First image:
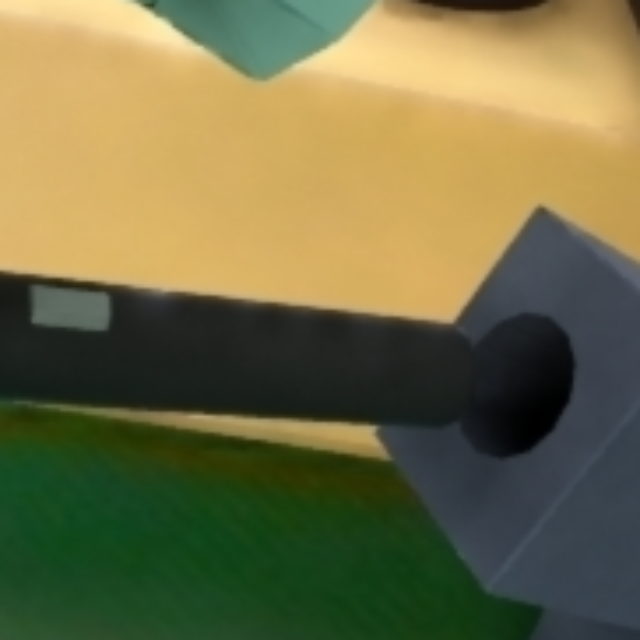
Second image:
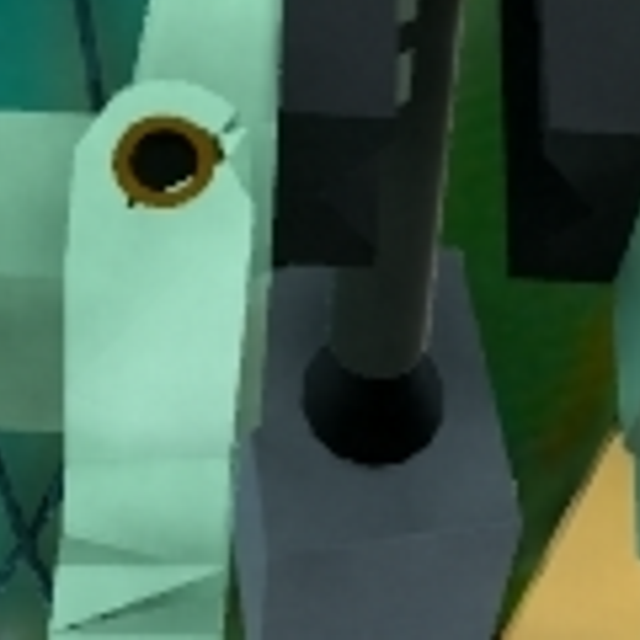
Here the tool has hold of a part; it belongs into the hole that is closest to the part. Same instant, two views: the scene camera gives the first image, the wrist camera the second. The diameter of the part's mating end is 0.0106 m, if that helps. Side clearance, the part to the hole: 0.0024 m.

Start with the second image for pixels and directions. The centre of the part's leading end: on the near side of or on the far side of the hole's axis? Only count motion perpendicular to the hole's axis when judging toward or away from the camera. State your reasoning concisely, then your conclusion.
The second image: leading end at (376, 346), hole at (373, 395)
The first image: leading end at (453, 376), hole at (512, 385)
Let g be the gap along the axis, d the offset away from the second image's camera, and s the offset to the right in the second image
s ≈ -0.3 mm
In the second image it looks 4.8 mm out along the axis: 0.45 g + 0.89 d = 4.8
In the first image it looks 5.7 mm out along the axis: 0.69 g + 0.43 d + 0.58 s = 5.7
Solving: g = 7.5 mm, d = 1.6 mm
Answer: Far side

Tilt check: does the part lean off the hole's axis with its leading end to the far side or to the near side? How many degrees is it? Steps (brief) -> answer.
Leading end at (376, 346)
30 mm back along its center line: (397, 118)
If it were straight, that would be at (397, 188)
The difference has a component of 76.5 px to the far side
At about 9.0 px/mm, that's 76.5 / 9.0 = 8.5 mm
Its rear end leans asin(8.5 / 30) = 16° that way, so its leading end points to the near side
Answer: 16 degrees to the near side
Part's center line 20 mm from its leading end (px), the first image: (267, 359)
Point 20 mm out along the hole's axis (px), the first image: (371, 325)
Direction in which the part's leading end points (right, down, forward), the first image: [0.89, 0.05, 0.46]
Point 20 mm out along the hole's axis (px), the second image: (386, 299)
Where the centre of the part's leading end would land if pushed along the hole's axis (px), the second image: (371, 381)
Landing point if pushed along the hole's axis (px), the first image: (502, 396)
